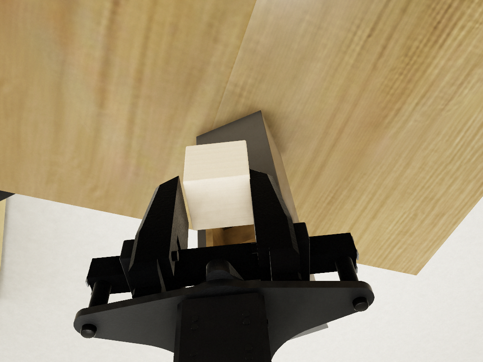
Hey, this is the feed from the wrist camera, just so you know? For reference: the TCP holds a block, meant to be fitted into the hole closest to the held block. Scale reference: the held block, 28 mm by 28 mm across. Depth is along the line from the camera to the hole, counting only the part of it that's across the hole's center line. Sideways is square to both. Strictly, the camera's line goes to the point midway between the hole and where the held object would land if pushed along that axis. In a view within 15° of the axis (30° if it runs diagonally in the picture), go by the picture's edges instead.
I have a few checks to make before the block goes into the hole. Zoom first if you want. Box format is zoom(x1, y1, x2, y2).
zoom(130, 130, 320, 320)
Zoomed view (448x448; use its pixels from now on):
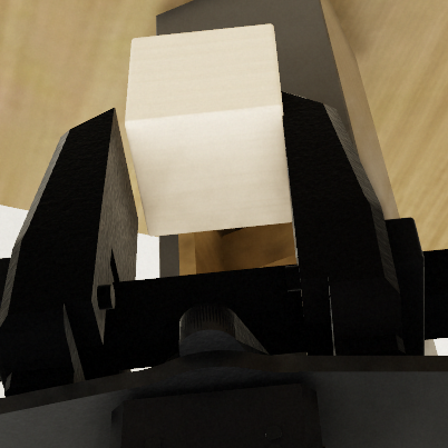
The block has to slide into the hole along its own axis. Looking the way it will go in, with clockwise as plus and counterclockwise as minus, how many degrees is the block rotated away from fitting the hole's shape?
+2°
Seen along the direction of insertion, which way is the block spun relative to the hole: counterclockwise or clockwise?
It's spun clockwise.
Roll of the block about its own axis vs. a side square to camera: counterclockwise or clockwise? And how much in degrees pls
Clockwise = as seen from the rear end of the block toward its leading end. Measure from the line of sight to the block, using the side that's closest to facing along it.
Clockwise, 4°
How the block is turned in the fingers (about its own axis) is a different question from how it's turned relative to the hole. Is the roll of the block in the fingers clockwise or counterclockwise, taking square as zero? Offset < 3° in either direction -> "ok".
ok
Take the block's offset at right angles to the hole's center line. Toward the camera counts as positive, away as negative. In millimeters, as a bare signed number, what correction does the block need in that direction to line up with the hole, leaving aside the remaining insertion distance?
-7.7
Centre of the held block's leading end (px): [219, 183]
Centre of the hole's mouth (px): [261, 211]
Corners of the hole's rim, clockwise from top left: [191, 189], [321, 139], [341, 237], [197, 289]
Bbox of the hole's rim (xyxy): [191, 139, 341, 289]
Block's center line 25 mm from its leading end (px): [204, 82]
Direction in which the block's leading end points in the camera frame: [0.09, 0.79, 0.61]
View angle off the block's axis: 50°
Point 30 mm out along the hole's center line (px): [203, 112]
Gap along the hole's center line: 18.3 mm
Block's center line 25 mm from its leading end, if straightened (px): [165, 93]
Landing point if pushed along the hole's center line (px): [255, 242]
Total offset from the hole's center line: 8.9 mm
